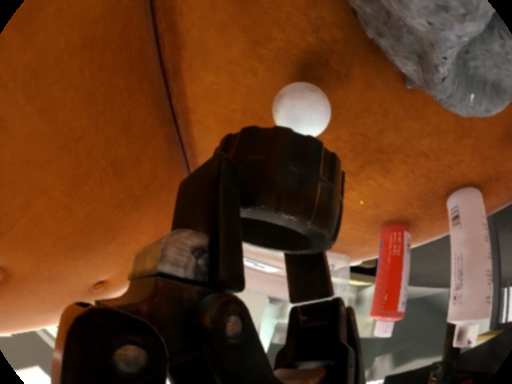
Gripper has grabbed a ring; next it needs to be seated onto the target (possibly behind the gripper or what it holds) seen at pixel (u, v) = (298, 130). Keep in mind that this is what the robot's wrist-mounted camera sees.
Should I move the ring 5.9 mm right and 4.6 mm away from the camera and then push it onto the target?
Yes. It's already straight, so go ahead.
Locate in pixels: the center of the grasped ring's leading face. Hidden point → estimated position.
[278, 172]
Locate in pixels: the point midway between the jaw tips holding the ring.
[263, 201]
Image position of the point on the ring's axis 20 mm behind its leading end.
[269, 210]
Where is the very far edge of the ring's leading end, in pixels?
[273, 199]
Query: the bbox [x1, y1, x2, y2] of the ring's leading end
[215, 123, 345, 202]
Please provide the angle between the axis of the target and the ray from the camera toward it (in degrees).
45°
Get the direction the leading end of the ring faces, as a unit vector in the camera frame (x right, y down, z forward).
[0.24, -0.87, 0.44]
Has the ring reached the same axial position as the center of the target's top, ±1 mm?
no
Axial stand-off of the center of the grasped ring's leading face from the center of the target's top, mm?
34.3 mm
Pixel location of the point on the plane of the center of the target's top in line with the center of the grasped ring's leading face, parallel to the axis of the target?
[289, 122]
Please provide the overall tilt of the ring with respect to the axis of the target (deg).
0°
